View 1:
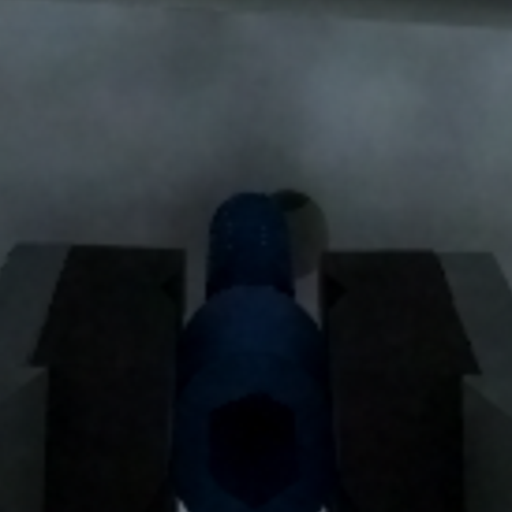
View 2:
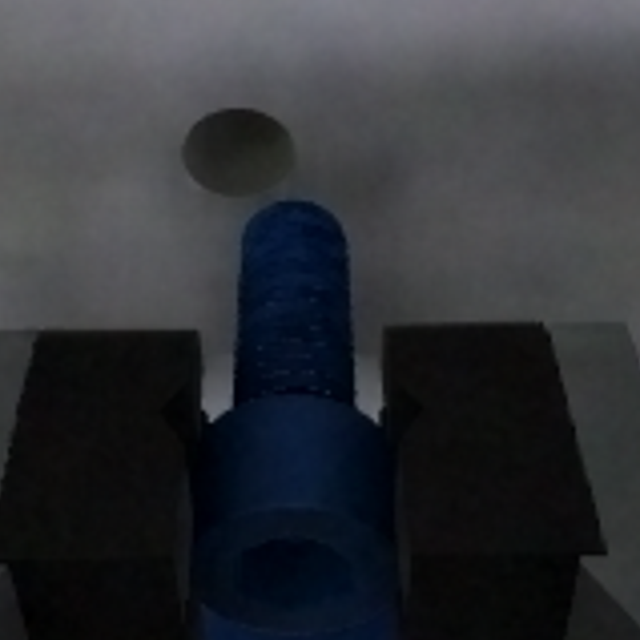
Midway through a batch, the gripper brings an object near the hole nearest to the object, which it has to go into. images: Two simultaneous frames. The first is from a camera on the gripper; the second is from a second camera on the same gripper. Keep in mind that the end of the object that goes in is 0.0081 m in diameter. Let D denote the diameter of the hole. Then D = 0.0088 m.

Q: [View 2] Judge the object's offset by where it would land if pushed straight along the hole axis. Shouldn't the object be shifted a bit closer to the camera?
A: Yes
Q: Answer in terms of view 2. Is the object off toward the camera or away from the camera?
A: away from the camera
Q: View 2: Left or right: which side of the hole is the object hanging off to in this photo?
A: right
